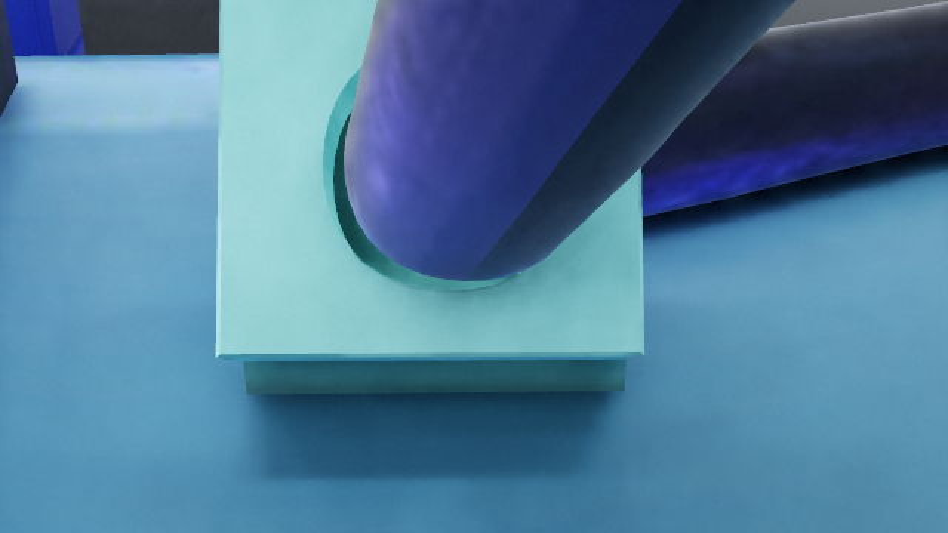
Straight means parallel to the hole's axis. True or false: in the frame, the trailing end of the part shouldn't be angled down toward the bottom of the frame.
False

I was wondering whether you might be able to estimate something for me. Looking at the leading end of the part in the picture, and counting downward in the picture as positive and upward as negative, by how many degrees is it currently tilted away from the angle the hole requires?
+6°

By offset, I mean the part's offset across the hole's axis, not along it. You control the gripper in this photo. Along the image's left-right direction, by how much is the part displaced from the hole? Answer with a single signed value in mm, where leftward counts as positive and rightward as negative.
-2.0 mm

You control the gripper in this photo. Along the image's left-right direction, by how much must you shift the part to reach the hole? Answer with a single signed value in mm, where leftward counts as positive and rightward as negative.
+2.0 mm

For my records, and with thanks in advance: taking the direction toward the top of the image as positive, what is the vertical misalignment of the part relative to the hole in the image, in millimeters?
-2.4 mm

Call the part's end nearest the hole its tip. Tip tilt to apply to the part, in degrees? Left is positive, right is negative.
-9°
